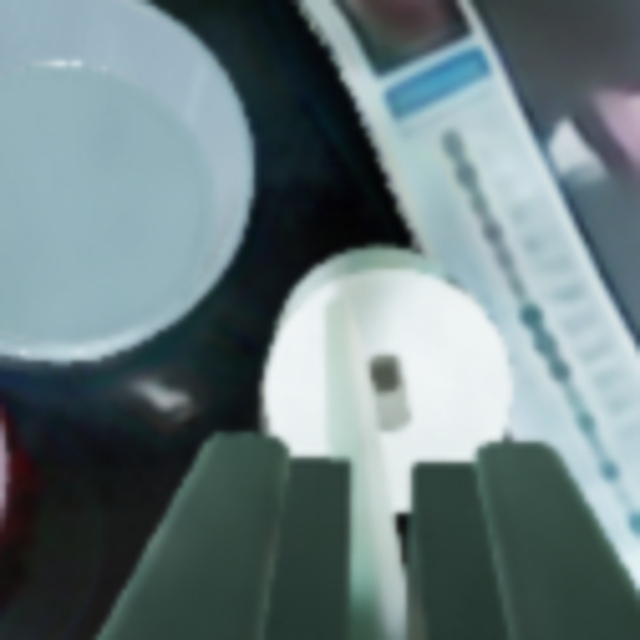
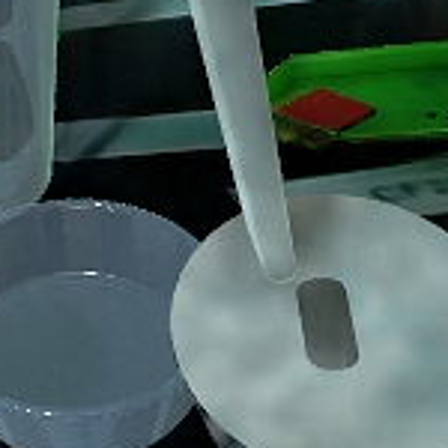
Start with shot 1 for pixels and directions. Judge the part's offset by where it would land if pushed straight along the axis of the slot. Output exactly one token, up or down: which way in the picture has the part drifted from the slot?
up
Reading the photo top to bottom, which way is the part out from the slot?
Toward the top
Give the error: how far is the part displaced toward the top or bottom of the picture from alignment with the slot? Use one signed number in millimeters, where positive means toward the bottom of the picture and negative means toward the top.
-7.4 mm
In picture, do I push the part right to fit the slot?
Yes
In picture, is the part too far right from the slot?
No
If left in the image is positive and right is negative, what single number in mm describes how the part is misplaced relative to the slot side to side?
+5.1 mm
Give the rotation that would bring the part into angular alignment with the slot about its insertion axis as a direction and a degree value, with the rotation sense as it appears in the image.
clockwise 12 deg
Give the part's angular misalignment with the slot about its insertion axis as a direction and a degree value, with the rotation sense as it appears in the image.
anticlockwise 12 deg
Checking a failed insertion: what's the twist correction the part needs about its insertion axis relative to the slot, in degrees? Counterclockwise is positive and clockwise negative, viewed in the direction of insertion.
-12°
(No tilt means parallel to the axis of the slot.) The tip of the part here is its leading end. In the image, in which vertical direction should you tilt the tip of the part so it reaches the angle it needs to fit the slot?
Down
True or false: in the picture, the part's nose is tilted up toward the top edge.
True
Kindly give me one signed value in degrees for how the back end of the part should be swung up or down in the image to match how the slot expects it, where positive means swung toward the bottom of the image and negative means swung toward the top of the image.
-3°
